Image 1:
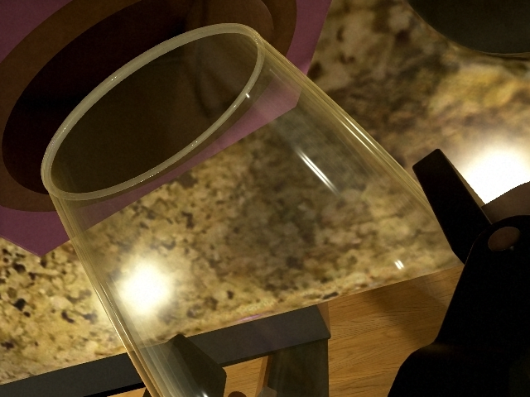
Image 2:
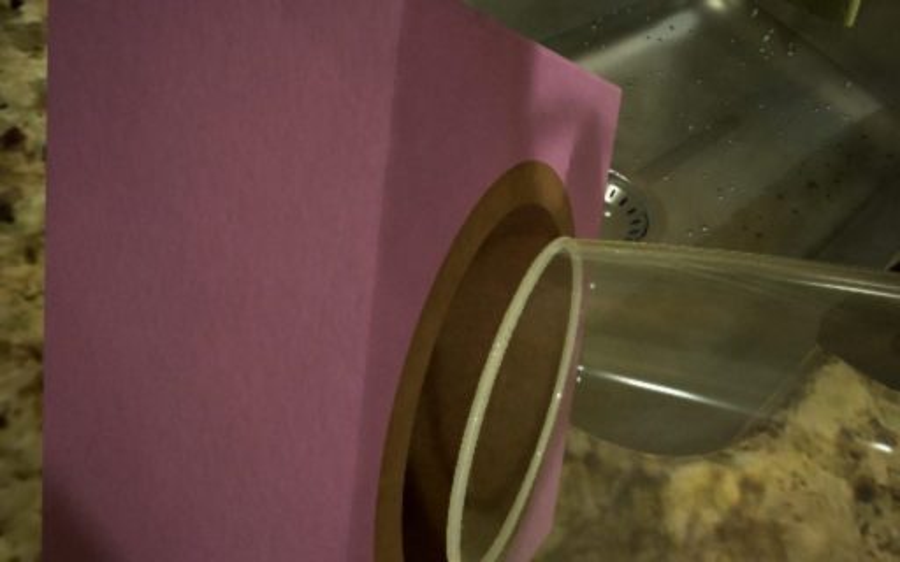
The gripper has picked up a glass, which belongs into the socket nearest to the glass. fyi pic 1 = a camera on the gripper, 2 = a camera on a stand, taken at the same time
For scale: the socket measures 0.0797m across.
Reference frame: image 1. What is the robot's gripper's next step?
Swing the glass's back end 2° to the left and 5° nearer to the camera, pivoting on its leading end. Then guide it straight in.
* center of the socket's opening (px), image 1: [155, 107]
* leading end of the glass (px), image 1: [161, 118]
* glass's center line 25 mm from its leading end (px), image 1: [216, 190]
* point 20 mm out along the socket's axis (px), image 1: [194, 164]
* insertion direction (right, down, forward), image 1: [-0.57, -0.80, 0.20]
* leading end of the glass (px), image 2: [519, 405]
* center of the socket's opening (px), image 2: [501, 402]
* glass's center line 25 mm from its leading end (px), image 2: [647, 448]
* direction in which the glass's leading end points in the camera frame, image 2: [-0.91, -0.25, 0.34]
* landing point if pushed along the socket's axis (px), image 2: [501, 400]
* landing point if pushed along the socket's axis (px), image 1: [154, 107]
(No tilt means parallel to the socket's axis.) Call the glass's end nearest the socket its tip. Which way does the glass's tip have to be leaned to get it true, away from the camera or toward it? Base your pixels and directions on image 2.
Away
